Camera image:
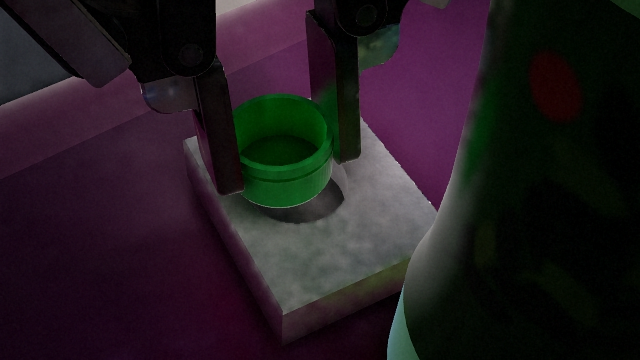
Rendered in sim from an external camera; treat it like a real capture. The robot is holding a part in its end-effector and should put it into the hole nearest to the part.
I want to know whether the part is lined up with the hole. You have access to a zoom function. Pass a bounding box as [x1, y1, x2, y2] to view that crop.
[170, 50, 390, 270]
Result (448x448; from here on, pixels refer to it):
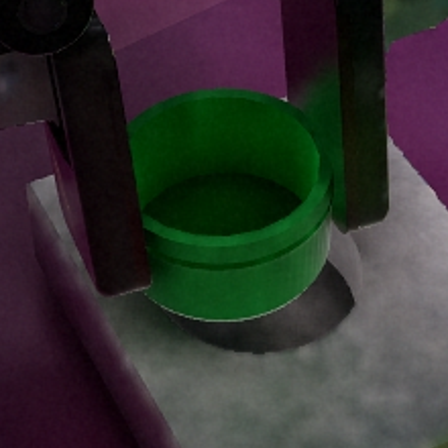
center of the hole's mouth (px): (256, 267)
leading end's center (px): (225, 247)
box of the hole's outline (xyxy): [149, 190, 362, 352]
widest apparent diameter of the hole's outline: 213 px
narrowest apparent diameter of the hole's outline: 162 px
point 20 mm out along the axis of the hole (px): (261, 168)
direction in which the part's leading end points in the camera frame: [0.00, 0.66, 0.75]
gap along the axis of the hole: 2.9 mm
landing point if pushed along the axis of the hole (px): (225, 261)
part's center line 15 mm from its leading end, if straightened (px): (227, 172)
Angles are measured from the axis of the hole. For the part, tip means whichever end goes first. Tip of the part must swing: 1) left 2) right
1
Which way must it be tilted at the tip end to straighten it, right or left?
left
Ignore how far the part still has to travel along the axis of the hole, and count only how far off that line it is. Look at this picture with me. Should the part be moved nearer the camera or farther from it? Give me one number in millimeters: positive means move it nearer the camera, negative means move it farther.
+1.0 mm
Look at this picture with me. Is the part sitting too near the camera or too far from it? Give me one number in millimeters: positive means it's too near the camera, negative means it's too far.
-1.0 mm
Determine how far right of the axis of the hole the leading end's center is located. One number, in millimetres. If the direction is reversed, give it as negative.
-4.4
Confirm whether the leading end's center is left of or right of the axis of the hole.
left
